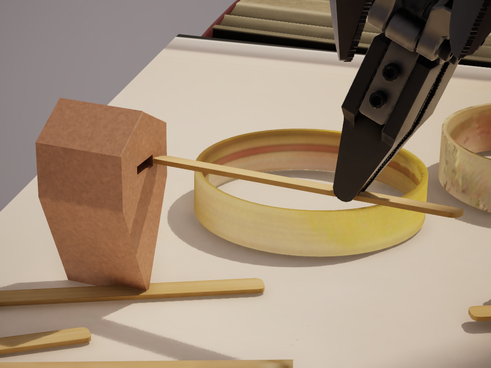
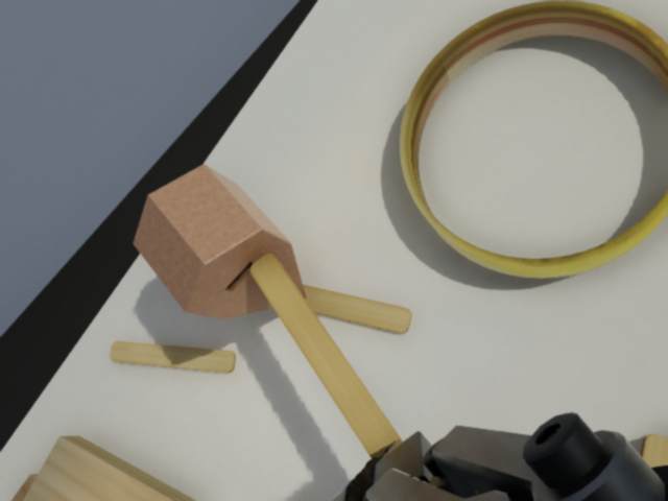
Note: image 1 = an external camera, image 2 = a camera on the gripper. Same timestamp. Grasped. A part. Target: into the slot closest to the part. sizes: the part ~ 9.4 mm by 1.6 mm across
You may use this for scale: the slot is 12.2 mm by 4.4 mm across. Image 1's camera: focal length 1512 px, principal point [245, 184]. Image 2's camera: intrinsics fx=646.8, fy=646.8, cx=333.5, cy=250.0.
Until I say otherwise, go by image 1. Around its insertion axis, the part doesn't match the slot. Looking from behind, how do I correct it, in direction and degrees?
Counter-clockwise by 13°

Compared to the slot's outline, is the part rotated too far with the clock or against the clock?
with

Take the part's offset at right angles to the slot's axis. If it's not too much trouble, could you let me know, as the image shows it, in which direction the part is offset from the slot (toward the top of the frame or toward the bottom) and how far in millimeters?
Toward the top of the frame, 3.3 mm

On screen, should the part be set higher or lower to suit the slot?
lower

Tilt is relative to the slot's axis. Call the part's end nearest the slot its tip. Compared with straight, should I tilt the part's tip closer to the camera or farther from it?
Closer to the camera.

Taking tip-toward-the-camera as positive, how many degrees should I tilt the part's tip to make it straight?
6 degrees

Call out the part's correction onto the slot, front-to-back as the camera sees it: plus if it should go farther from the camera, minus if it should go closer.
-7.6 mm

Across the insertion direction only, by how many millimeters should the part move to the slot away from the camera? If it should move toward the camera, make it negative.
-7.6 mm

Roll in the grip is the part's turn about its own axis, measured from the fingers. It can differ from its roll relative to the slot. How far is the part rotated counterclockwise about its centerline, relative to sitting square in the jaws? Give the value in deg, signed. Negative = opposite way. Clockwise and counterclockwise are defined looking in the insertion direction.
-9

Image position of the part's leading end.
[157, 158]

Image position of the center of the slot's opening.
[145, 166]

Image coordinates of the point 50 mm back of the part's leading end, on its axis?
[284, 181]

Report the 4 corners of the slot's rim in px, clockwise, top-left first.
[137, 166], [152, 154], [152, 165], [137, 178]

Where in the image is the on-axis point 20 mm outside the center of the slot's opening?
[197, 175]

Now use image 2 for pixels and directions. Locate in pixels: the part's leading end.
[260, 260]

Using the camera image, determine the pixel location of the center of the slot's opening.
[240, 277]

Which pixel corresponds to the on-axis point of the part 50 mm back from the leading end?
[346, 388]

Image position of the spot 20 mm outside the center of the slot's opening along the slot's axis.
[277, 321]

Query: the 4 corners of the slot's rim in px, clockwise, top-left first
[250, 262], [256, 264], [231, 292], [224, 289]

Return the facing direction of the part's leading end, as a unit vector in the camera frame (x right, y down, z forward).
[-0.54, -0.72, 0.44]

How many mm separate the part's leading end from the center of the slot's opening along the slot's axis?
0.8 mm

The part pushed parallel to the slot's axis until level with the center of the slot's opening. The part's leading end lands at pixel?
[258, 258]

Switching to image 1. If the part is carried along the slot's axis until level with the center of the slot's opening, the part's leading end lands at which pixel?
[155, 158]

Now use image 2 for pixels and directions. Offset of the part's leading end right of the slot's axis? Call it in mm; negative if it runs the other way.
8.1

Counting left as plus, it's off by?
-8.1 mm
